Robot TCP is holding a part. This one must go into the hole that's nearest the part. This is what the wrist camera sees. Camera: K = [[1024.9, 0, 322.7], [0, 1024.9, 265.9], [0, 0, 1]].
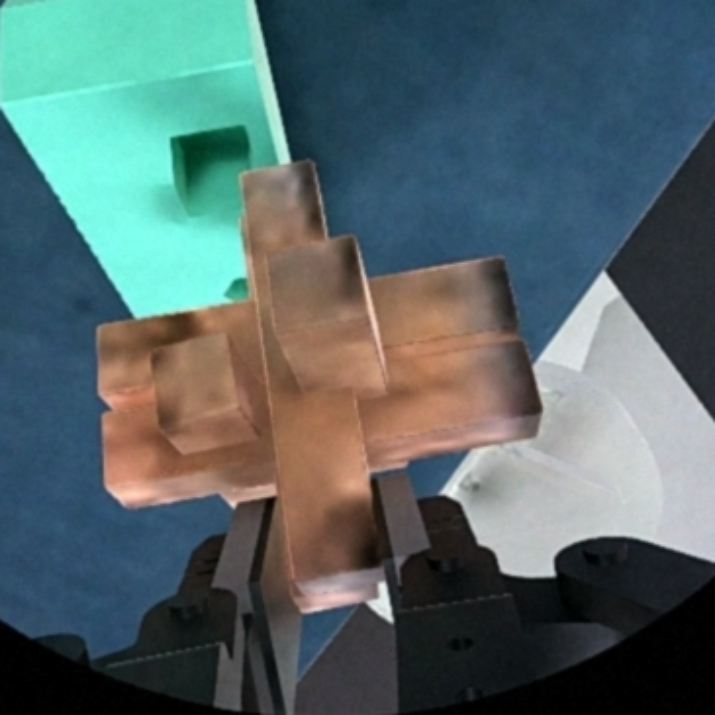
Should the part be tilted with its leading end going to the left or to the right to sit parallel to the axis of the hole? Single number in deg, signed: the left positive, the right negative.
-1

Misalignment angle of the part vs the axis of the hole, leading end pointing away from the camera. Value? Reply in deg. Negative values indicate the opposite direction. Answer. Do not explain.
1

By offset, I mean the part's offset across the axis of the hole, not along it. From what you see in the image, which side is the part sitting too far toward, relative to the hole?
The right

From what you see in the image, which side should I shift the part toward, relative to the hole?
The left
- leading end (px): (279, 205)
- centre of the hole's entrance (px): (214, 174)
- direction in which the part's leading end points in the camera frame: [-0.14, -0.87, 0.48]
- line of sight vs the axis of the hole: 56 degrees
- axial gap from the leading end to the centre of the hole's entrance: 10 mm
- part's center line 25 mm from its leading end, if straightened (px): (294, 322)
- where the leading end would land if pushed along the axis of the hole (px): (273, 163)
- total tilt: 1 degree
